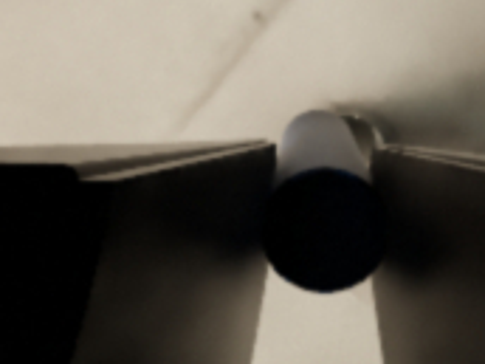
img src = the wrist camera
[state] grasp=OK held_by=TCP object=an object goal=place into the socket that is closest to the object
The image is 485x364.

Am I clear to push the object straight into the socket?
No. Shift the object 0.63 cm to the right and 0.24 cm toward the bottom of the picture. Then push it straight in.
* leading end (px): [317, 145]
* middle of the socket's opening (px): [345, 154]
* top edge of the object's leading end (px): [317, 109]
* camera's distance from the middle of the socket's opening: 11.0 cm
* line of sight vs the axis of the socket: 13 degrees
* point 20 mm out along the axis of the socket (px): [355, 179]
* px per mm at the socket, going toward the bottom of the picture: 4.5
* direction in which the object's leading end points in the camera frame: [0.00, -0.11, 0.99]
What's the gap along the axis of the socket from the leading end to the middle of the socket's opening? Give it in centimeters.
Unclear when looking along the axis: probably 0.00 to 0.70 cm. A look from the side would help.
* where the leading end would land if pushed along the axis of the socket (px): [317, 143]
